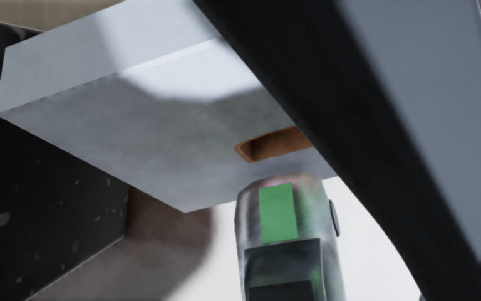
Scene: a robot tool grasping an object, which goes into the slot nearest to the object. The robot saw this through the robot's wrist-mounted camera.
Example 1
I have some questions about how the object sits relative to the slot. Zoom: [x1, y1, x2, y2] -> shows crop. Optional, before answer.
[160, 61, 400, 301]
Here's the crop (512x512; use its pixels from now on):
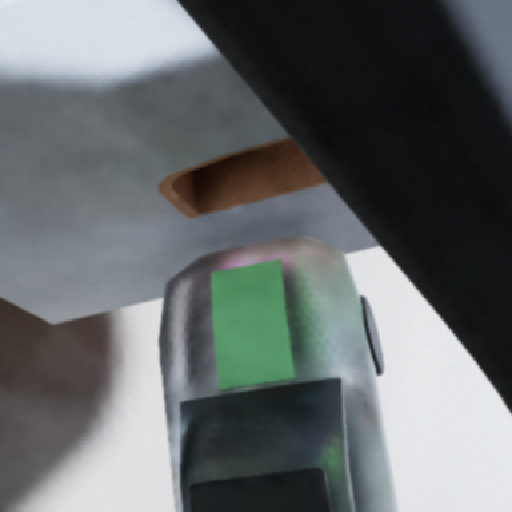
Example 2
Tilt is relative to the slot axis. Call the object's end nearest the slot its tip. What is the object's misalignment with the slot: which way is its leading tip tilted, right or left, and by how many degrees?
Right, 3 degrees
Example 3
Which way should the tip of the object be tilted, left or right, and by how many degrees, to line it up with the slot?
Left, 3 degrees
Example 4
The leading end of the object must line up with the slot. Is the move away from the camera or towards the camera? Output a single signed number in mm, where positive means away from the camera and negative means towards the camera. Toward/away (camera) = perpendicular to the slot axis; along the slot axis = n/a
-10.8
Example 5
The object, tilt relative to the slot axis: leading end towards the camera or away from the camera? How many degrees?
away, 2 degrees
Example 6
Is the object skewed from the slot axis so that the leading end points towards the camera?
no
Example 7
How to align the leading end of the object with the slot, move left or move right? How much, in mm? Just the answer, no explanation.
right, 5.9 mm
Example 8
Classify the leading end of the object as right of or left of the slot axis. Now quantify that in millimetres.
left, 5.9 mm
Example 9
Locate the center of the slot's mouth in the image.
(286, 167)
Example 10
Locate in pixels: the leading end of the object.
(252, 249)
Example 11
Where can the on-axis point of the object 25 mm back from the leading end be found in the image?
(281, 463)
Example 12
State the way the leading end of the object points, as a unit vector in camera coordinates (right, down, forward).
[-0.08, -0.89, 0.45]
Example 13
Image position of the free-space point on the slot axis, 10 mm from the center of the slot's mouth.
(305, 250)
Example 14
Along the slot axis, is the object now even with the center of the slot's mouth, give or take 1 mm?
no
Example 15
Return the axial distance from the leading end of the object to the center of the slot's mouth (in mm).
4.8 mm
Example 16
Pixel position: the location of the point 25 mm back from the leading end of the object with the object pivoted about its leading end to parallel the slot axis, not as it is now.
(294, 462)
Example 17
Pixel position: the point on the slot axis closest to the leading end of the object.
(295, 205)
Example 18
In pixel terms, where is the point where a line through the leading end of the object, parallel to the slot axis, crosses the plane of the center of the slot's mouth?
(245, 214)
